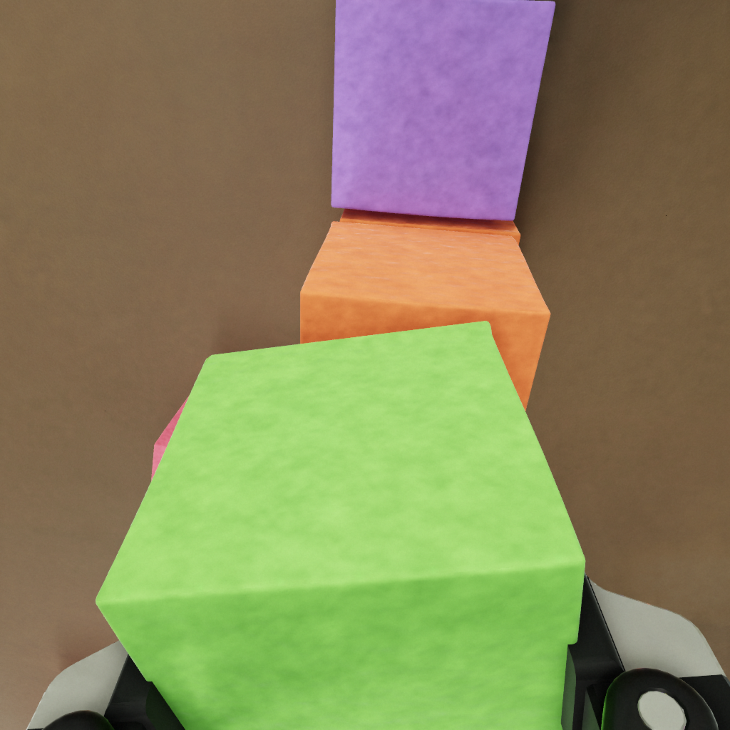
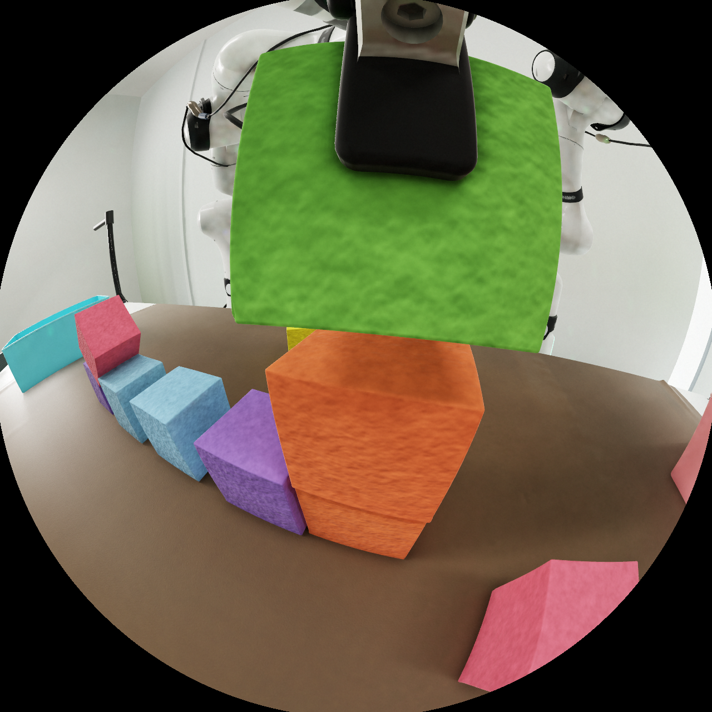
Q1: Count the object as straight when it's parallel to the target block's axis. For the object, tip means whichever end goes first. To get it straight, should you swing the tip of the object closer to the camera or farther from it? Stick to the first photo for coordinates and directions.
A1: farther
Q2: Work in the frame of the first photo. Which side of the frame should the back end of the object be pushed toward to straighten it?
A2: Left
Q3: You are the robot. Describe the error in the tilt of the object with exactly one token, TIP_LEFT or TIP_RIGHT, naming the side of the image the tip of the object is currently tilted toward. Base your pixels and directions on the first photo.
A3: TIP_LEFT
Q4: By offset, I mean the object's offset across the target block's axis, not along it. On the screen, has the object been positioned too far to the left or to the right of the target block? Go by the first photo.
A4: It has been positioned too far to the left.
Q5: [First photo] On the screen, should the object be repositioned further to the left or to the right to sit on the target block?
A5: It should be repositioned further to the right.
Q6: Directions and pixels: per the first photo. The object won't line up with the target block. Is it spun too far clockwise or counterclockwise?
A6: It's spun 11.7° too far counterclockwise.
